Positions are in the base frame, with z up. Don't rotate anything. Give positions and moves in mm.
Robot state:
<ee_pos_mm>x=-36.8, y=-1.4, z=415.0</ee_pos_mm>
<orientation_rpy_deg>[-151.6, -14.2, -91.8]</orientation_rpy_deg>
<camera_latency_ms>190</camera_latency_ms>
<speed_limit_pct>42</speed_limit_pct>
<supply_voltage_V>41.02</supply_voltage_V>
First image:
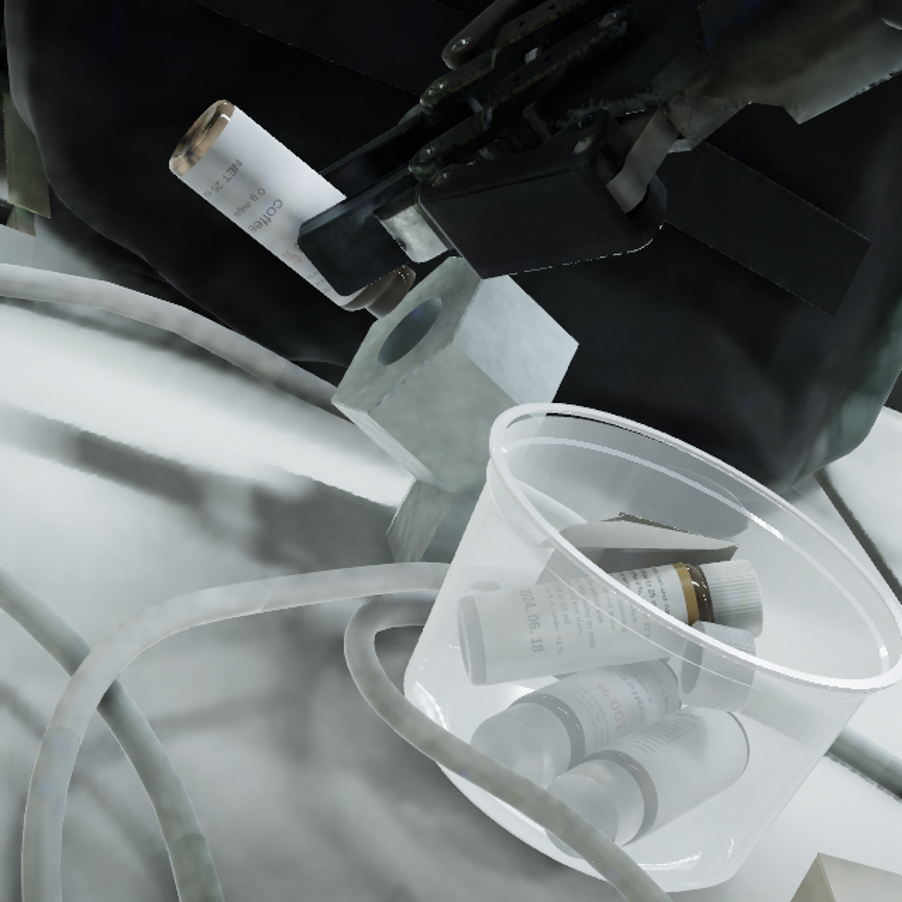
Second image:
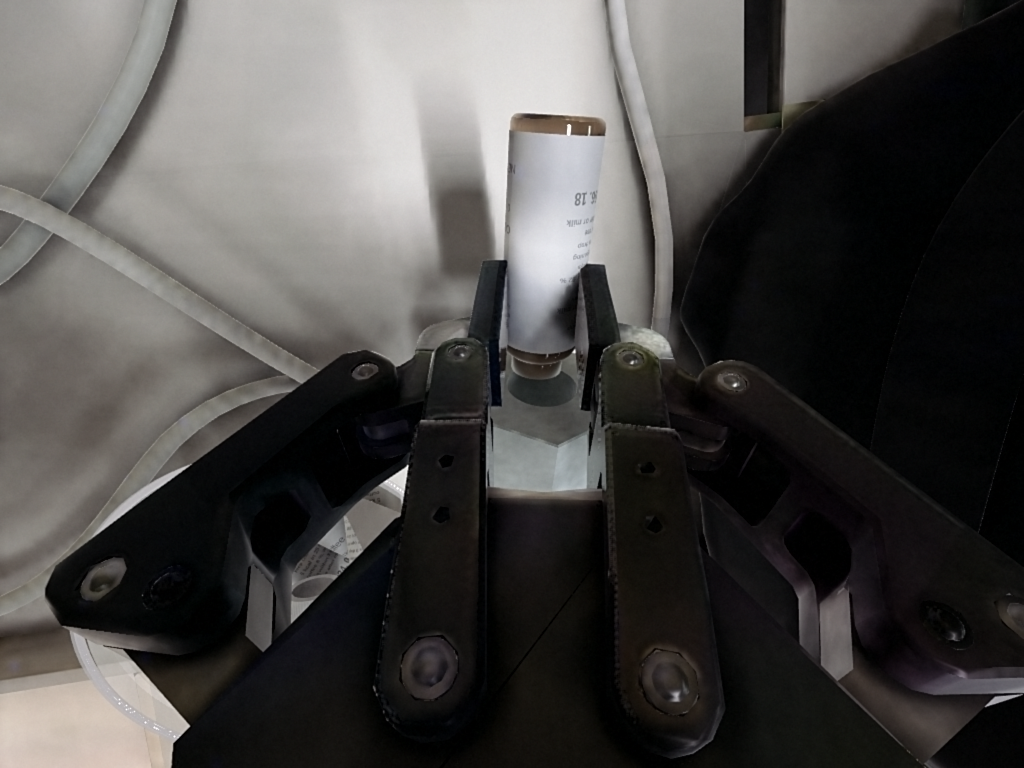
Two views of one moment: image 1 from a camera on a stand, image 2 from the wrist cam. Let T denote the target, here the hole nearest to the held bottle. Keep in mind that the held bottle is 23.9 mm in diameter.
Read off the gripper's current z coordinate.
415.0
